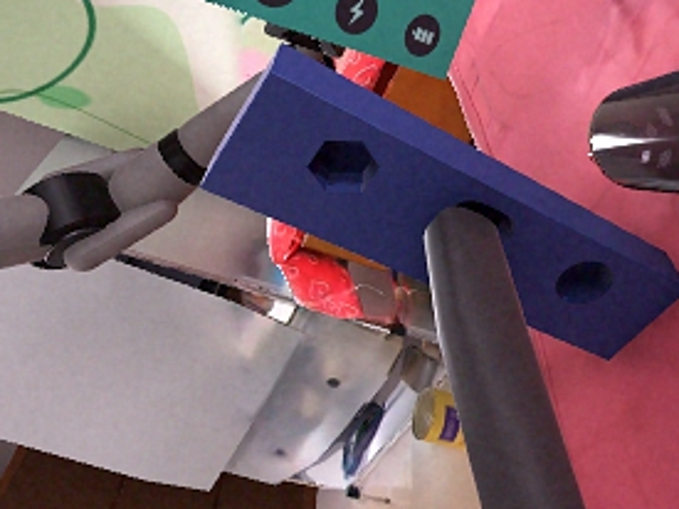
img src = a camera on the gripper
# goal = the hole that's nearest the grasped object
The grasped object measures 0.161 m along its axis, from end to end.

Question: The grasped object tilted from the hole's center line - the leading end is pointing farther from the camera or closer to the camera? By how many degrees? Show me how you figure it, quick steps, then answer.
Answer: Leading end at [460, 233]
50 mm back along its center line: [485, 345]
If it were straight, that would be at [480, 353]
The difference has a component of 6.3 px closer to the camera
At about 2.35 px/mm, that's 6.3 / 2.35 = 2.7 mm
Its tail end leans asin(2.7 / 50) = 3° that way, so its leading end points farther from the camera
=> 3° farther
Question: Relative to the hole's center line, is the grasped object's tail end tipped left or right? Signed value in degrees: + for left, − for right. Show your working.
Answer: Leading end at [460, 233]
50 mm back along its center line: [485, 345]
If it were straight, that would be at [480, 353]
The difference has a component of 5.7 px right
At about 3.58 px/mm, that's 5.7 / 3.58 = 1.6 mm
Its tail end leans asin(1.6 / 50) = 2° that way, so its leading end points left
=> -2
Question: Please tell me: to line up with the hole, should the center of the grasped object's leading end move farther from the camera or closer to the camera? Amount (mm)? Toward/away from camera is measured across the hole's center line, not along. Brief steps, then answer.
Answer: Leading end at [460, 233], hole at [475, 230]
Gap along the axis ≈ 3.6 mm
Pushed straight in, it lands at [459, 226]
Its miss has a component of 6.9 px closer to the camera
Scale that way ≈ 2.11 px/mm
Offset = 6.9 / 2.11 = 3.3 mm
=> 3.3 mm farther
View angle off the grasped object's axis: 39°
